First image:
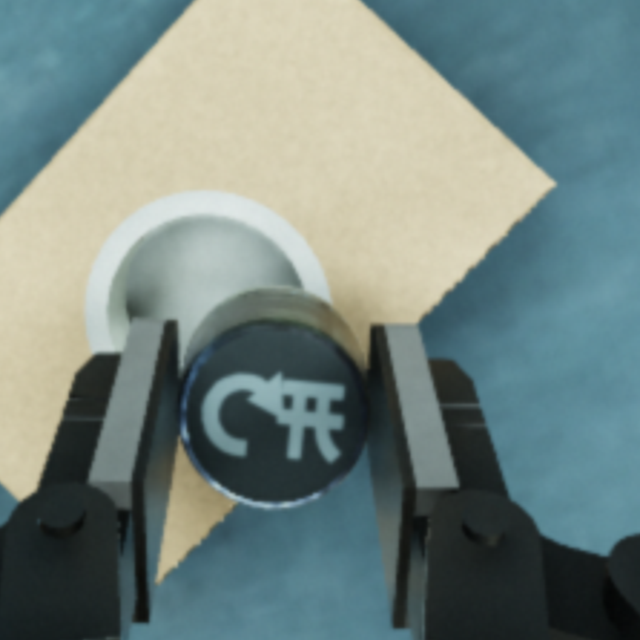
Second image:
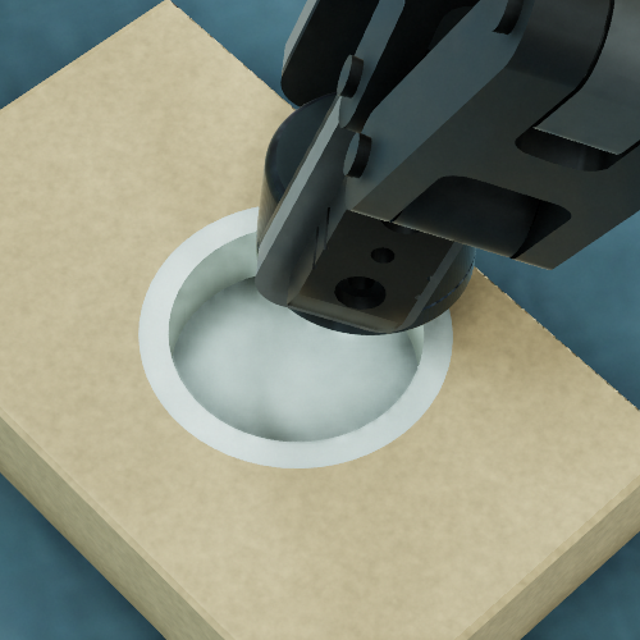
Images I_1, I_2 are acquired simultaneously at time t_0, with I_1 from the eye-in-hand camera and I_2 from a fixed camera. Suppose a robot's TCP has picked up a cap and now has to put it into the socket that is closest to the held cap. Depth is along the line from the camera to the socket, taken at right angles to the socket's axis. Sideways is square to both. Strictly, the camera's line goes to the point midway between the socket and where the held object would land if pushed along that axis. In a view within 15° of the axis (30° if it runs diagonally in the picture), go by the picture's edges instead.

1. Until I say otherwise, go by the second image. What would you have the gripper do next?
Swing the cap's tail end 6° nearer to the camera, pivoting on its leading end. Move the cap 8.8 mm to the left and 12.0 mm nearer to the camera. Then slide it straight in.
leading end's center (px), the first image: (274, 374)
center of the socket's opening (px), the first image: (206, 316)
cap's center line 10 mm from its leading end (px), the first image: (273, 395)
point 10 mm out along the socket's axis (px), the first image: (195, 332)
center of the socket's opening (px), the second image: (296, 331)
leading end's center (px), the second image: (365, 251)
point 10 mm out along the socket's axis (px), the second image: (298, 291)
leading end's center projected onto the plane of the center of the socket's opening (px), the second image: (364, 263)
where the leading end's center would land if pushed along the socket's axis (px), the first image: (276, 369)
